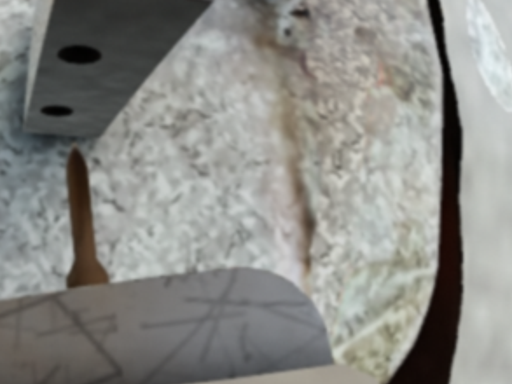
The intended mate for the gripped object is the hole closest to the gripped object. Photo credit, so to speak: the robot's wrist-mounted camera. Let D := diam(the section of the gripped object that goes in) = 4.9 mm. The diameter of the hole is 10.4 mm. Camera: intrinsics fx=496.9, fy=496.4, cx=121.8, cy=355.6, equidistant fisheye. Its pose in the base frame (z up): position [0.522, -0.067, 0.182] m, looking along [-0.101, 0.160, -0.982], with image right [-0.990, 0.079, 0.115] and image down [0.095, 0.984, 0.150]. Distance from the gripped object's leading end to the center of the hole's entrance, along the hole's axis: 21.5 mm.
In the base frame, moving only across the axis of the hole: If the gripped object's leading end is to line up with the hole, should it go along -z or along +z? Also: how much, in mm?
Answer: -z, 0.2 mm
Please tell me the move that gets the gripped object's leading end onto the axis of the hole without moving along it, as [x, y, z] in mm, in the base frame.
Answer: [0.0, 0.0, -0.2]
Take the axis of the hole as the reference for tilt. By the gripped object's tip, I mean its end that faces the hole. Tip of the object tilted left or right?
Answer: Left
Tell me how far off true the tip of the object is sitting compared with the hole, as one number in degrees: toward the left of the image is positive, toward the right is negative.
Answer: 8°
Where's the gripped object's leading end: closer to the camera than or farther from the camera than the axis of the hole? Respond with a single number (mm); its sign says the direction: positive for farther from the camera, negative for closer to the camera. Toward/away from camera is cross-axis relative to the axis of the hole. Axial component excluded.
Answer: -0.2
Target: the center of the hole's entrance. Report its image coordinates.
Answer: (79, 55)
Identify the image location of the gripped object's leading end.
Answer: (73, 138)
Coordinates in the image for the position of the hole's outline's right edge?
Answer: (101, 56)
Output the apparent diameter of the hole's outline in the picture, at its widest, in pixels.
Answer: 45 px
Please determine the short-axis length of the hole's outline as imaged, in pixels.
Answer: 19 px
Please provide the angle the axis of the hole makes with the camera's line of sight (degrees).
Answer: 64°
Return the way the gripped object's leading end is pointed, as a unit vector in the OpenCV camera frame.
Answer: [-0.10, -0.98, -0.14]
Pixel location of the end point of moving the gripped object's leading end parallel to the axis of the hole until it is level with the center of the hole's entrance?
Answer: (79, 54)
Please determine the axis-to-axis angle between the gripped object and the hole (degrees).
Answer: 8°
